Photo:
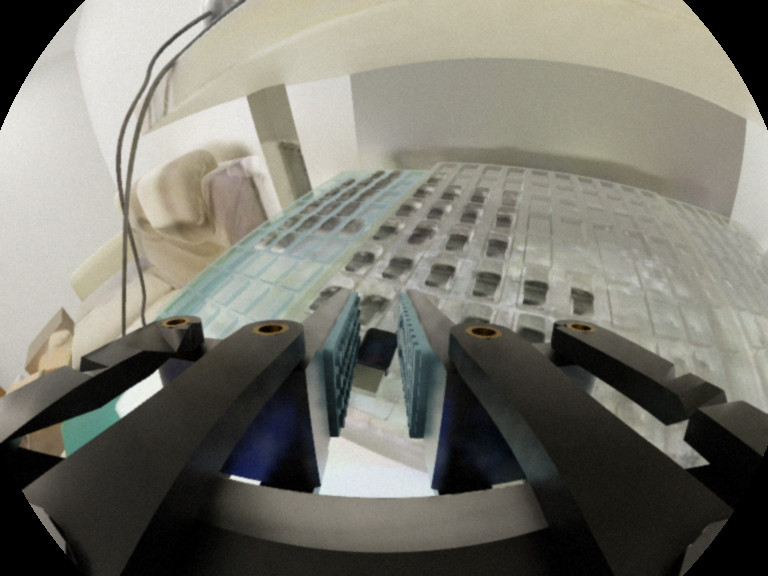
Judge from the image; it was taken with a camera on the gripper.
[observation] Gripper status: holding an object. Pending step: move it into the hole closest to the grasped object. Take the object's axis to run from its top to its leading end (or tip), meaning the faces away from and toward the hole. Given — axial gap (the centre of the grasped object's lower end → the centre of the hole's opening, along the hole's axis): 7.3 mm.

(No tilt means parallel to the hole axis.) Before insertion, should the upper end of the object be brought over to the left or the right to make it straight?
left

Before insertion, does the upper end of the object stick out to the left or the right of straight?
right
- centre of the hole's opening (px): (383, 378)
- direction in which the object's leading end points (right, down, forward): [-0.01, 0.75, 0.66]
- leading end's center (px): (373, 366)

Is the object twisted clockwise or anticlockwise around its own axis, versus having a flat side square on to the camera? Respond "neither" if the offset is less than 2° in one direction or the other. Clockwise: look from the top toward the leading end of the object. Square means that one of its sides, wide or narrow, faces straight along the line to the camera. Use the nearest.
clockwise
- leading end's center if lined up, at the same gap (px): (380, 368)

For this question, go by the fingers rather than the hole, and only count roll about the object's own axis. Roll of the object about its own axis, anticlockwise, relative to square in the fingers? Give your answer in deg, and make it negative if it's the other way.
-18

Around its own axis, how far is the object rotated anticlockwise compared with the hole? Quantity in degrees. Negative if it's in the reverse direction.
9

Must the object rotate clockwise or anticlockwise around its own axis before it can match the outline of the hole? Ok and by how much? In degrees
9° clockwise
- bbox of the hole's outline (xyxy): [343, 342, 421, 420]

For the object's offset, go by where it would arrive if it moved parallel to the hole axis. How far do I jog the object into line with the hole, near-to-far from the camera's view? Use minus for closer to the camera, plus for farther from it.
-2 mm

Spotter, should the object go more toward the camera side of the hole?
Yes
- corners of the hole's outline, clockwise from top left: (381, 342), (421, 353), (385, 420), (343, 403)

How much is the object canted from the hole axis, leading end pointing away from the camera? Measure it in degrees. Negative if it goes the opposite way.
4
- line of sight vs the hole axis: 33°
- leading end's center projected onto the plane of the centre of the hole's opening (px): (377, 375)
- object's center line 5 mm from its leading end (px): (373, 359)
